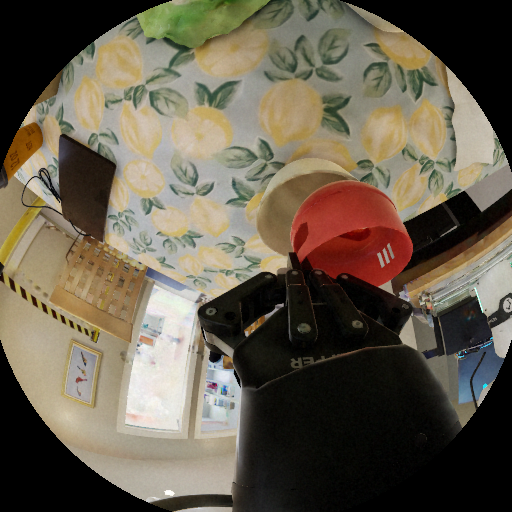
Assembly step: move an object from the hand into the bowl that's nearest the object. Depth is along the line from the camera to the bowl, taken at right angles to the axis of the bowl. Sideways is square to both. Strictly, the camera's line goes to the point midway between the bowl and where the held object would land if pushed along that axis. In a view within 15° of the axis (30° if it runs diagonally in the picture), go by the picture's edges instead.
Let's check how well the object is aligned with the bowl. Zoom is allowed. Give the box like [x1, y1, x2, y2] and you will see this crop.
[230, 70, 470, 310]
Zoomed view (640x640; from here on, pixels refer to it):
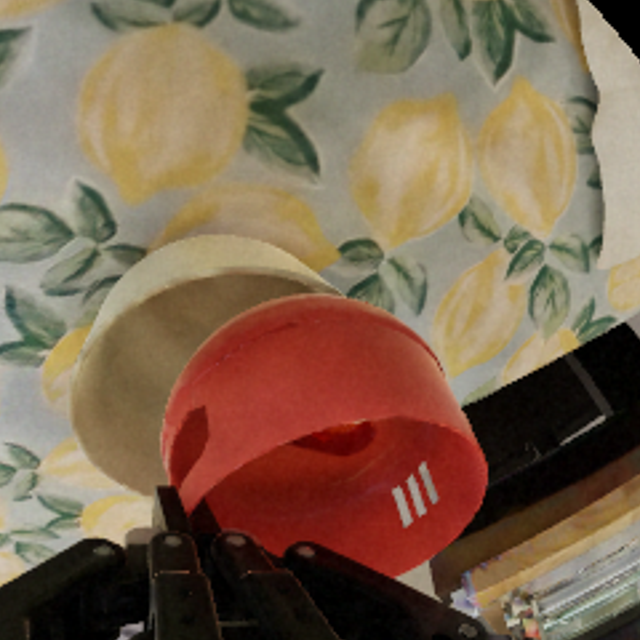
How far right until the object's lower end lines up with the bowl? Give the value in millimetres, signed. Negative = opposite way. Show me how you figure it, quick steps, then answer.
Leading end at (296,397), bowl at (232,413)
Gap along the axis ≈ 2.0 mm
Pushed straight in, it lands at (295,394)
Its miss has a component of 65.3 px right
Scale that way ≈ 2.22 px/mm
Offset = 65.3 / 2.22 = 29.4 mm
Final answer: -29.4
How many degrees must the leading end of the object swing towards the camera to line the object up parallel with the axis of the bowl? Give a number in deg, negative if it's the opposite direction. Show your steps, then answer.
Leading end at (296,397)
50 mm back along its center line: (325,492)
If it were straight, that would be at (325,490)
The difference has a component of 1.0 px farther from the camera
At about 1.51 px/mm, that's 1.0 / 1.51 = 0.7 mm
Its rear end leans asin(0.7 / 50) = 1° that way, so its leading end points closer to the camera
Final answer: -1
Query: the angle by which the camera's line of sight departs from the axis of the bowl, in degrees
46
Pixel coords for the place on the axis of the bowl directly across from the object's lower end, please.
(233,417)
